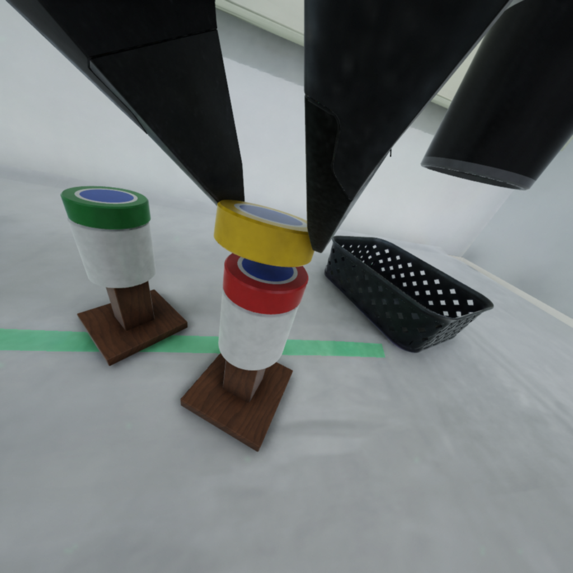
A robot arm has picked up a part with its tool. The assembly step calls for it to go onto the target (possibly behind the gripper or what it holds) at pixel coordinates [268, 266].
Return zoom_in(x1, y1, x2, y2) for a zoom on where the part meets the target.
zoom_in(160, 150, 350, 340)
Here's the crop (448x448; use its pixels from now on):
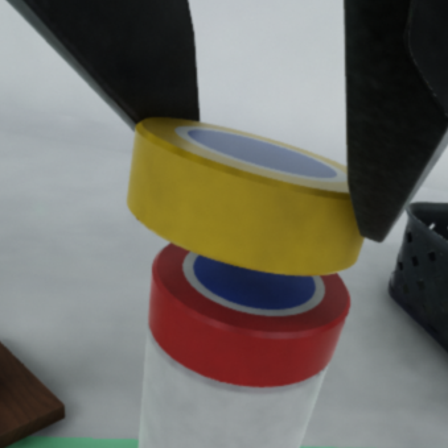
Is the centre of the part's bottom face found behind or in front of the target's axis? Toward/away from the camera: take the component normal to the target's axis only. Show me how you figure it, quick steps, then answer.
Bottom at (246, 227), target at (255, 274)
Gap along the axis ≈ 12.8 mm
Pushed straight on, it lands at (235, 288)
Its miss has a component of 17.5 px toward the viewer
Scale that way ≈ 2.54 px/mm
Offset = 17.5 / 2.54 = 6.9 mm
Final answer: In front
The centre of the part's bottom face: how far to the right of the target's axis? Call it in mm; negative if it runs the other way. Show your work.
Bottom at (246, 227), target at (255, 274)
Gap along the axis ≈ 12.8 mm
Pushed straight on, it lands at (235, 288)
Its miss has a component of 17.4 px to the left
Scale that way ≈ 5.13 px/mm
Offset = 17.4 / 5.13 = 3.4 mm
Final answer: -3.4
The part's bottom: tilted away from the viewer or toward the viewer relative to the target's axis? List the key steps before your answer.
If it were straight, the part would be seen about 66° from end-on
It's seen about 73° from end-on
Its rear end leans 73 - 66 = 7° away from the viewer, so its bottom points toward the viewer
Final answer: Toward
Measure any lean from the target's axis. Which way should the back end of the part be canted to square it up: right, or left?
It should be canted left.
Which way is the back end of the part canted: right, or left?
It's canted right.
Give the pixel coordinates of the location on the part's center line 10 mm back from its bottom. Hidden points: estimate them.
(260, 170)
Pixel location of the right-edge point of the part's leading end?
(355, 255)
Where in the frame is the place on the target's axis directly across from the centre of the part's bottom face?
(268, 216)
